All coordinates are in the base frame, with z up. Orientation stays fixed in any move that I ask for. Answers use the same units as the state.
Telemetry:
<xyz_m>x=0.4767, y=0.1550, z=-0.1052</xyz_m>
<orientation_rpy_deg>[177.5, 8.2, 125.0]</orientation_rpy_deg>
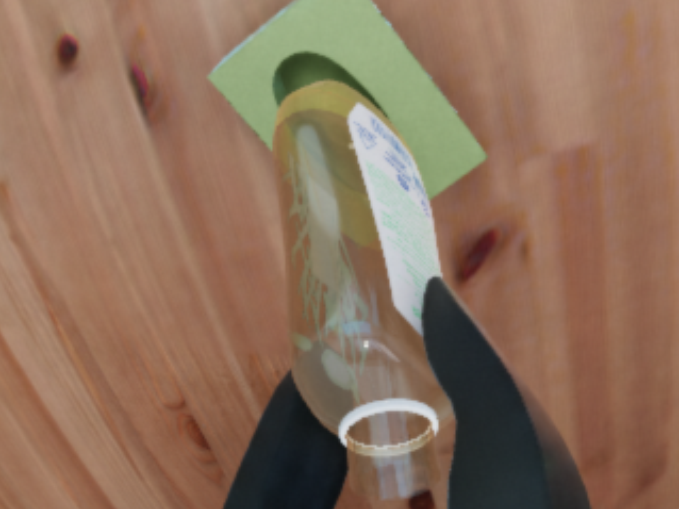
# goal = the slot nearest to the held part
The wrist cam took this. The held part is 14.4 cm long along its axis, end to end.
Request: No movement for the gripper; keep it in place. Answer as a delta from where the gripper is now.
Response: x=0.0000, y=0.0000, z=0.0000
